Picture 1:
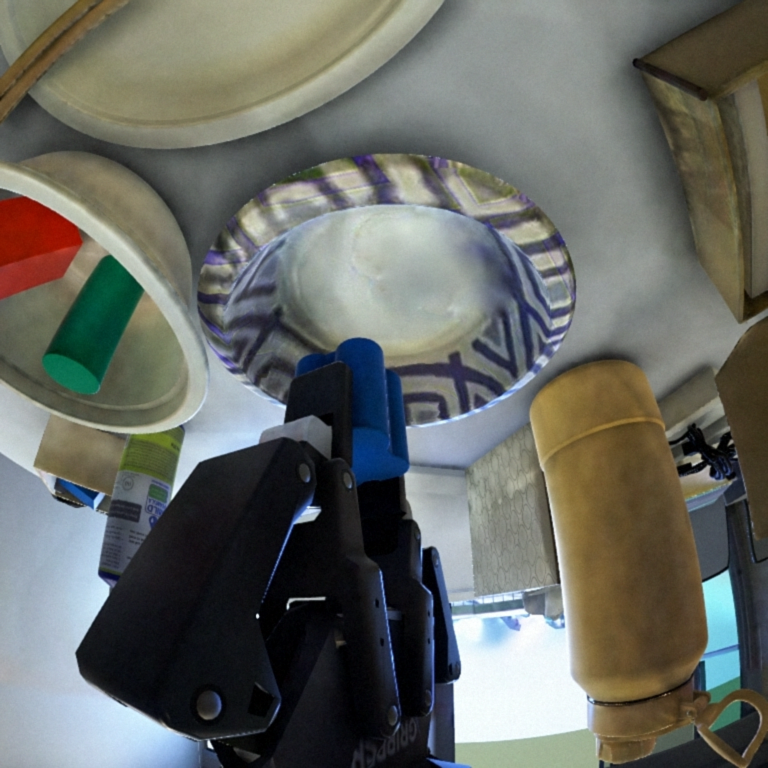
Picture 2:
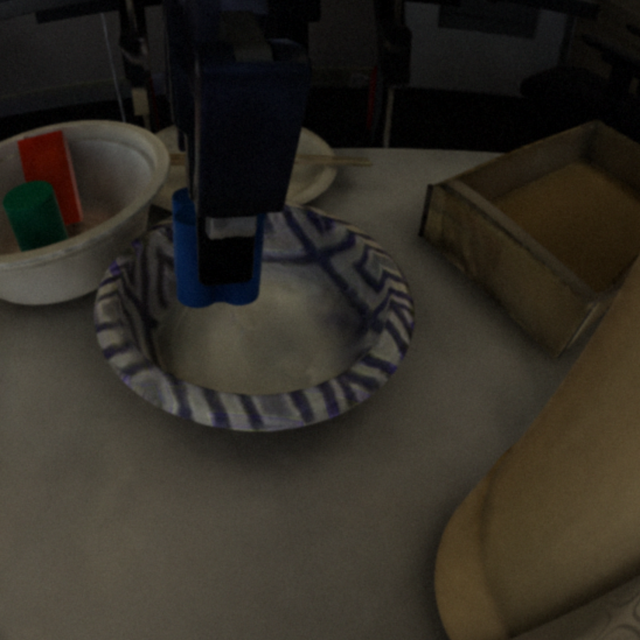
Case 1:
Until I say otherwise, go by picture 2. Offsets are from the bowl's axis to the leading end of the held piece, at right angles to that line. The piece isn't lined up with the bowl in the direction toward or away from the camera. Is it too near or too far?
Too near

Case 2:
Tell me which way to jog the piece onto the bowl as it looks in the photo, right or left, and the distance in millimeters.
Right, 17.7 millimeters

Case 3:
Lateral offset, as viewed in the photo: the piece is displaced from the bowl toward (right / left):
Left

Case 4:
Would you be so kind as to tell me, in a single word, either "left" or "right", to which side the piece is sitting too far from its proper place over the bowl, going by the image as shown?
left

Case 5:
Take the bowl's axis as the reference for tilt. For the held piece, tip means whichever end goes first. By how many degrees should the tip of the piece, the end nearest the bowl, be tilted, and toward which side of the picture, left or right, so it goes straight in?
3.8° to the right

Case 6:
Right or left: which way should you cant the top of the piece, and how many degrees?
Left, 3.8 degrees

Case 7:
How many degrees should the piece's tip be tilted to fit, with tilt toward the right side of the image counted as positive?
3.8°

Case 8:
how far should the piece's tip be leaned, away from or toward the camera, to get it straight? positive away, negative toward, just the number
+6.8°
